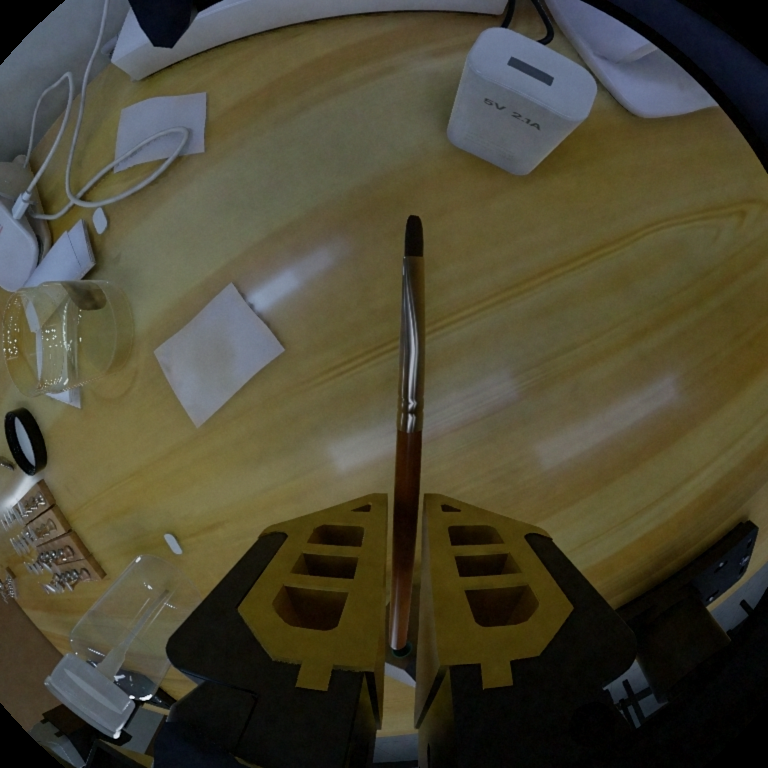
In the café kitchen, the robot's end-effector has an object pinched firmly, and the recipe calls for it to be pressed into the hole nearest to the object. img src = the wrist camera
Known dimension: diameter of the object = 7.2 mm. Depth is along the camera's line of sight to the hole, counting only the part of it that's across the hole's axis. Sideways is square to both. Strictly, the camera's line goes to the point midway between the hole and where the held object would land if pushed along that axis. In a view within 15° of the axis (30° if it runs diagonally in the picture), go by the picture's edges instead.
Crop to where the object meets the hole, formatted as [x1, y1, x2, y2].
[340, 590, 440, 690]
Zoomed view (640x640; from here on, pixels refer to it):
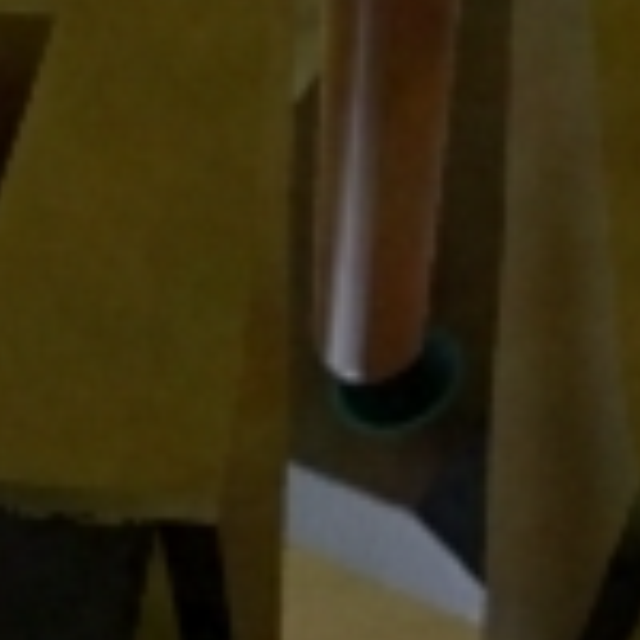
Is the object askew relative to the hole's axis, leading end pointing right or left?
Left
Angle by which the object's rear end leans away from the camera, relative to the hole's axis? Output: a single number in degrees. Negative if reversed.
-20
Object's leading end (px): (366, 347)
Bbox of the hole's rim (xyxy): [339, 329, 454, 427]
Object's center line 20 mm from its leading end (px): (376, 211)
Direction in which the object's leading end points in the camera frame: [0.00, 0.94, 0.35]
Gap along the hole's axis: 4.7 mm
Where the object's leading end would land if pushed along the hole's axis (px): (394, 379)
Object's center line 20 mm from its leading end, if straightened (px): (238, 193)
